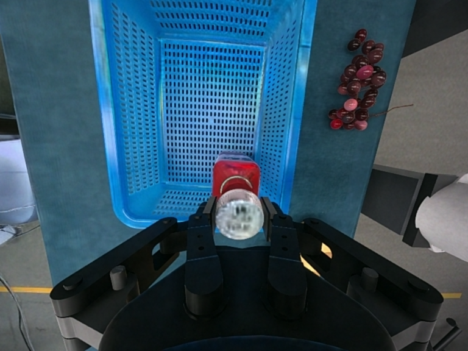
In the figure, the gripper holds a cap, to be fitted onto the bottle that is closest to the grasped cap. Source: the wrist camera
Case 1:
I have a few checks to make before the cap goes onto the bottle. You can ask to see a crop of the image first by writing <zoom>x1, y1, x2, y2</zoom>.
<zoom>180, 170, 280, 270</zoom>
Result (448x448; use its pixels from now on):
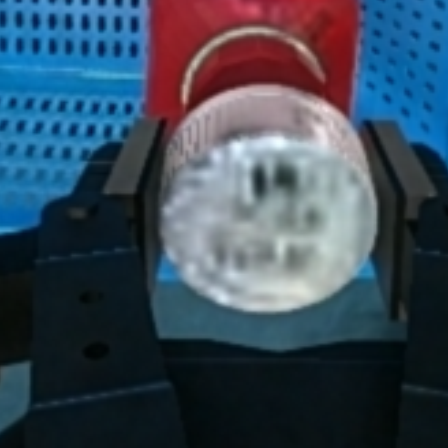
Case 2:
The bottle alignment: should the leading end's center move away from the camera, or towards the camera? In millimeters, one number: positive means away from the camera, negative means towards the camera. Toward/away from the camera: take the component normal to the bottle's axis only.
-3
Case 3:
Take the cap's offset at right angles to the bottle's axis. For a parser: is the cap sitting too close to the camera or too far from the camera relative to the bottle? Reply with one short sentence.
It is too far from the camera.
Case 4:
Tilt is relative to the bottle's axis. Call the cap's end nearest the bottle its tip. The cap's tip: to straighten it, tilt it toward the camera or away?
Away, by 9°.
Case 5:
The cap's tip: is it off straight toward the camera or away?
Toward, by 9°.
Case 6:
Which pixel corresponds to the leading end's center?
(264, 176)
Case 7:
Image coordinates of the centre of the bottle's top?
(259, 125)
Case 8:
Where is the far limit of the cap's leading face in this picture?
(279, 257)
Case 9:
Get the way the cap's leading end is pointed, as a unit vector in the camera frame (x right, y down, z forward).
[0.00, -0.38, 0.93]
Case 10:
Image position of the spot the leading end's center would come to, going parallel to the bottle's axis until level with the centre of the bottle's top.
(259, 140)
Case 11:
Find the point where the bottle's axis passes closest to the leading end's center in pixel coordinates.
(265, 159)
